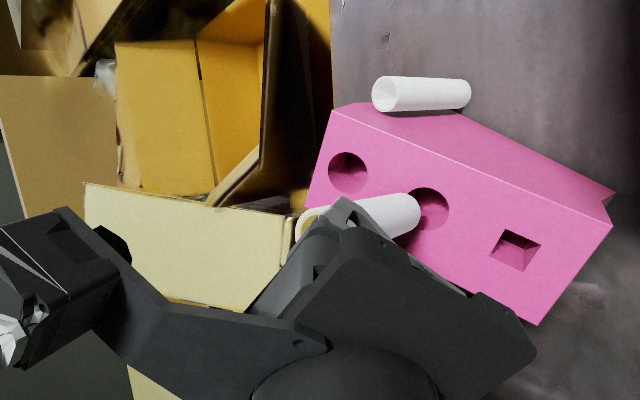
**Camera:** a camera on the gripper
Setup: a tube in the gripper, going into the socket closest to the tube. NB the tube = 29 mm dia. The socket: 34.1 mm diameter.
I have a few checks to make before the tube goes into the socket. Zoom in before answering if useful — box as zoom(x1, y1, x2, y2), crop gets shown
zoom(360, 140, 520, 300)
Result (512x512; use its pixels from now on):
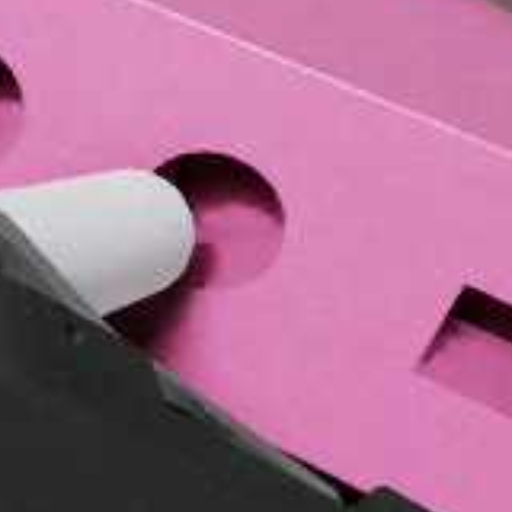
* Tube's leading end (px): (131, 232)
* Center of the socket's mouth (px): (208, 222)
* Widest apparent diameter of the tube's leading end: 128 px
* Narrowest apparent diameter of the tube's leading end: 119 px
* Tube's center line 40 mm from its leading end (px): (58, 254)
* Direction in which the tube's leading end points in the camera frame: [0.54, -0.08, 0.84]
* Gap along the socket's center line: 11.3 mm
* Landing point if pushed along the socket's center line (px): (144, 215)
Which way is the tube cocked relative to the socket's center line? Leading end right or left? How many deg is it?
Right, 7°
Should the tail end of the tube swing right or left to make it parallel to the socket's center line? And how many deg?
Right, 7°
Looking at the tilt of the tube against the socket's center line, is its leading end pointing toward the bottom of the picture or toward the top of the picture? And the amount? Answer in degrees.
Down, 13°
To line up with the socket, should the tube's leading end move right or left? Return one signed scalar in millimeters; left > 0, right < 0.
-14.7
